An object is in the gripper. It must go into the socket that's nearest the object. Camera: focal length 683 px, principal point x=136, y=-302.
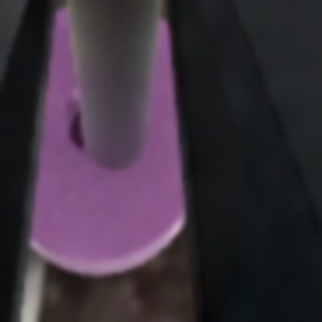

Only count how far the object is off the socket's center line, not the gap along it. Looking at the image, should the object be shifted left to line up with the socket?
Yes

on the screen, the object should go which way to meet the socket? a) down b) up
b

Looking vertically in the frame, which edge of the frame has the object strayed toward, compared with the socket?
The bottom edge

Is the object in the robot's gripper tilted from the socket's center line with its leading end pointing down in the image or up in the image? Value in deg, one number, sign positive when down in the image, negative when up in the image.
1
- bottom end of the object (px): x=115, y=132
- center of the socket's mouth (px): x=99, y=114
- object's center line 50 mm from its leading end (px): x=114, y=66
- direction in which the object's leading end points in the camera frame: [-0.02, 0.73, 0.69]

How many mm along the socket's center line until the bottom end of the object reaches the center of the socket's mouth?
Can't tell exactly when looking along the axis: about 19 to 45 mm. A look from the side would help.
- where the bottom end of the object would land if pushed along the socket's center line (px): x=115, y=161
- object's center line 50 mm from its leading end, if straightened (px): x=114, y=70
